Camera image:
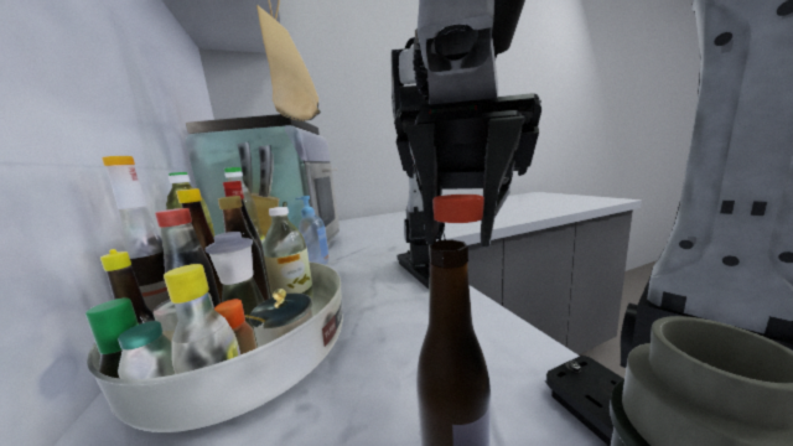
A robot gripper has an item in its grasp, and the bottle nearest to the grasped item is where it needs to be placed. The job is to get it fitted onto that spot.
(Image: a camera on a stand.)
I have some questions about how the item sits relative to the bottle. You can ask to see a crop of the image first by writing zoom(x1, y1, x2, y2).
zoom(410, 160, 540, 290)
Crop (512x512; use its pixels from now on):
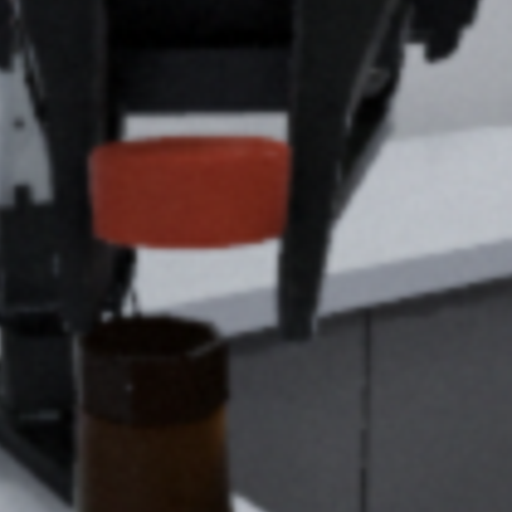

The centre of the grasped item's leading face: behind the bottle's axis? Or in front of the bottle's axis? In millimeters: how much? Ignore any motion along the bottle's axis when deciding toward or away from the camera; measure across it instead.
Hard to tell from this view: probably between 9.0 mm in front and 3.0 mm behind. A closer look or another angle would help.

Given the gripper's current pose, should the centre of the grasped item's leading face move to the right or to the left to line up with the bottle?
Left

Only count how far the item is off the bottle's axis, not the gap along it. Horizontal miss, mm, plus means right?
6.8 mm
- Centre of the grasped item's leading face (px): (187, 232)
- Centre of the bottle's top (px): (148, 335)
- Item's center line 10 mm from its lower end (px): (187, 170)
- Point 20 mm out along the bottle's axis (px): (143, 216)
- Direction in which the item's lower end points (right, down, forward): [0.06, 0.98, 0.19]
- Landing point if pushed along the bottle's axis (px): (190, 336)
